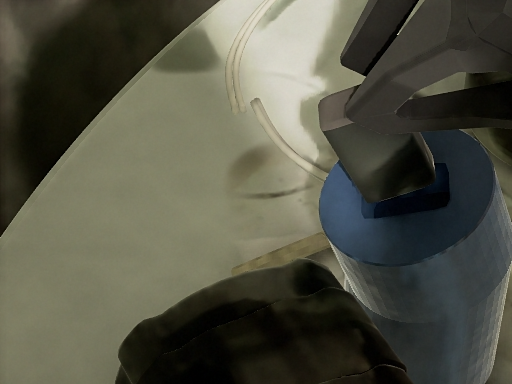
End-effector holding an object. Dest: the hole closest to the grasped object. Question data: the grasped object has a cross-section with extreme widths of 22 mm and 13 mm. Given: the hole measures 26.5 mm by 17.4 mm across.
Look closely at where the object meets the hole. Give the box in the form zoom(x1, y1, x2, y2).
zoom(300, 100, 470, 270)
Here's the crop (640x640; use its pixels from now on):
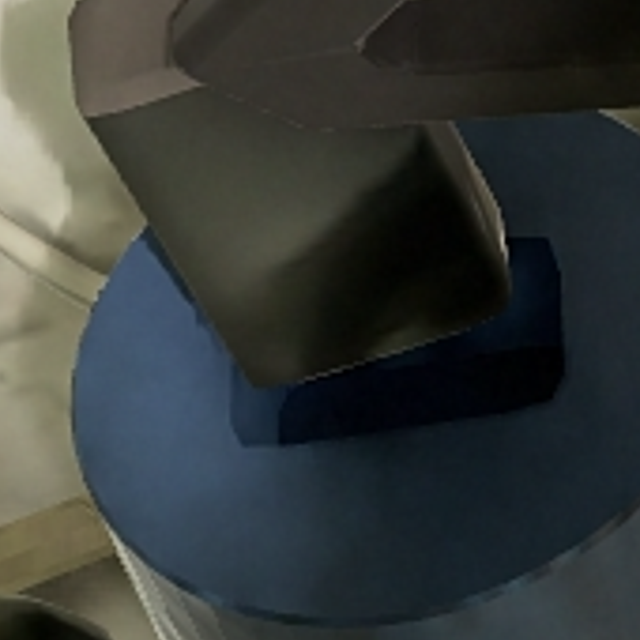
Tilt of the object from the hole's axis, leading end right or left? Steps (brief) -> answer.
Leading end at [377, 302]
20 mm back along its center line: [285, 144]
If it were straight, that would be at [312, 139]
The difference has a component of 26.9 px left
At about 13.43 px/mm, that's 26.9 / 13.43 = 2.0 mm
Its tail end leans asin(2.0 / 20) = 6° that way, so its leading end points right
Answer: Right
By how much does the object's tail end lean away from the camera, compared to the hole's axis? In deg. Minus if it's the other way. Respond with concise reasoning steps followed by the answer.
Leading end at [377, 302]
20 mm back along its center line: [285, 144]
If it were straight, that would be at [312, 139]
The difference has a component of 6.7 px farther from the camera
At about 9.8 px/mm, that's 6.7 / 9.8 = 0.7 mm
Its tail end leans asin(0.7 / 20) = 2° that way, so its leading end points closer to the camera
Answer: +2
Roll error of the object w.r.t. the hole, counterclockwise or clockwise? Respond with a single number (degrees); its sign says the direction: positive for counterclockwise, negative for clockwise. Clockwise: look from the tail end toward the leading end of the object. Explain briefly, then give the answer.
Across its leading end, its midline runs from [244, 344] to [511, 260]
Matched to the hole, that would run from [244, 333] to [512, 271]
So it's rolled about 6° counterclockwise
Answer: +6
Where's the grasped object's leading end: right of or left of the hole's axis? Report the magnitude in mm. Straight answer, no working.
0.2 mm left
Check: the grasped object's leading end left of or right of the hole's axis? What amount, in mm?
0.2 mm left
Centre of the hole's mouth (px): [395, 341]
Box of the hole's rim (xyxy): [229, 228, 565, 454]
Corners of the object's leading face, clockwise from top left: [237, 282], [501, 197], [521, 323], [251, 407]
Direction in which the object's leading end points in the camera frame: [0.42, 0.59, 0.69]
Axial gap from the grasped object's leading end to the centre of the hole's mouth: 4.9 mm
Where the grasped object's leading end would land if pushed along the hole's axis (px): [392, 340]
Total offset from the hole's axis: 0.3 mm
